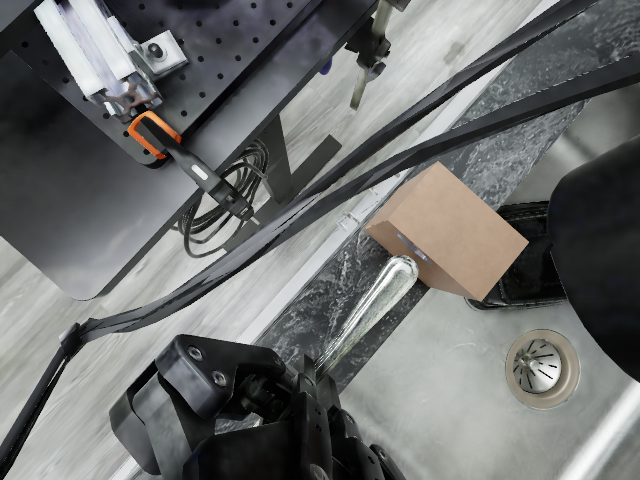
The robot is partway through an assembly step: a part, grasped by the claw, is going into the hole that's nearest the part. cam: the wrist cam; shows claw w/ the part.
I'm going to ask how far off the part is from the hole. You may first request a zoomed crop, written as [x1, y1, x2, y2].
[330, 190, 480, 340]
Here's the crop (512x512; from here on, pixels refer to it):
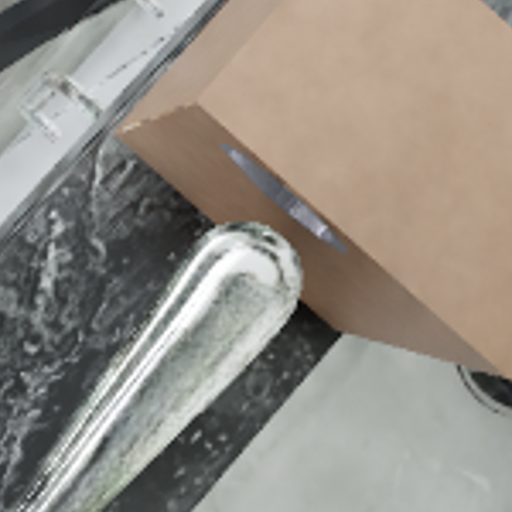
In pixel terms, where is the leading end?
[281, 237]
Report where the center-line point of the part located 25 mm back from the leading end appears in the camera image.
[194, 339]
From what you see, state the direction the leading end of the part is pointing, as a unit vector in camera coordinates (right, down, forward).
[0.66, -0.75, 0.04]
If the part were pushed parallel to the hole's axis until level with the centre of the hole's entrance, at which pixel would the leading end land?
[310, 202]
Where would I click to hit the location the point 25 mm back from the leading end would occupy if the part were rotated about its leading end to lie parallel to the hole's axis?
[195, 339]
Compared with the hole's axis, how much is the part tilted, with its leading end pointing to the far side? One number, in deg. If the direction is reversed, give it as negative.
-1
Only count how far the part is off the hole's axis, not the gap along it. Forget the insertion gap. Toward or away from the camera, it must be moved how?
Away from the camera
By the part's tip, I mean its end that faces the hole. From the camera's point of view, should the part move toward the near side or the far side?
Toward the far side.
